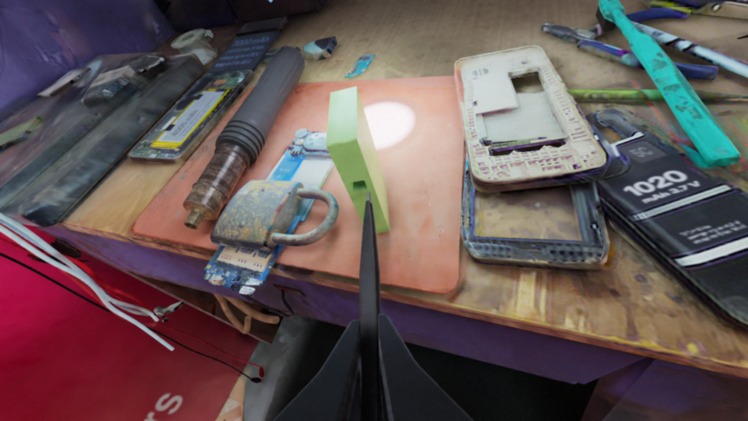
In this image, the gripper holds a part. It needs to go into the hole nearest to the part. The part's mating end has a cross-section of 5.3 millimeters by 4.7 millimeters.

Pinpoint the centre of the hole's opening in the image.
[358, 185]

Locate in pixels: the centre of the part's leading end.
[368, 191]

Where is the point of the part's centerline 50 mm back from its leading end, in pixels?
[369, 287]

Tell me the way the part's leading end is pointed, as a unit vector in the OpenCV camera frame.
[-0.01, -0.81, 0.59]

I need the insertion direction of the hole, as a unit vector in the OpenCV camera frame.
[-0.04, -0.79, 0.61]

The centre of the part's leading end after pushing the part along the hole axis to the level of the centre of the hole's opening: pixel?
[368, 189]

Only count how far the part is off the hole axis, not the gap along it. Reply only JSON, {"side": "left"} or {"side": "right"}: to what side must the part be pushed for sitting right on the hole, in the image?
{"side": "left"}

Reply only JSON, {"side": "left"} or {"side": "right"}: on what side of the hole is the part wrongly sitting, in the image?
{"side": "right"}

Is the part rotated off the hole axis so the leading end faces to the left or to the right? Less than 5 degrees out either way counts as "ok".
ok

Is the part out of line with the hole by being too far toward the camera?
No

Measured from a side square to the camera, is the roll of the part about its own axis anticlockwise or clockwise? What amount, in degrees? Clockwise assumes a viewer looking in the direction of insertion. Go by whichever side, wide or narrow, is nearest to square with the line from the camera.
Can't tell exactly from this view: probably between 16.0 degrees anticlockwise and 48.0 degrees anticlockwise. I'd look again from closer, or from another side.

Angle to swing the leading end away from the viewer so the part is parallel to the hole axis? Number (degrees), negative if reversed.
1.2

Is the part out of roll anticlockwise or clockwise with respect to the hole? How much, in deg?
Hard to tell from this view: probably between 9.0 degrees anticlockwise and 41.0 degrees anticlockwise. I'd look again from closer, or from another side.

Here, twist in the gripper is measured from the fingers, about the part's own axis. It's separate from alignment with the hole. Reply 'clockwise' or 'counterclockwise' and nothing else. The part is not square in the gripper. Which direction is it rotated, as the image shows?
counterclockwise

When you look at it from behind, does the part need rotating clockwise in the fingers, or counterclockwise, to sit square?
clockwise
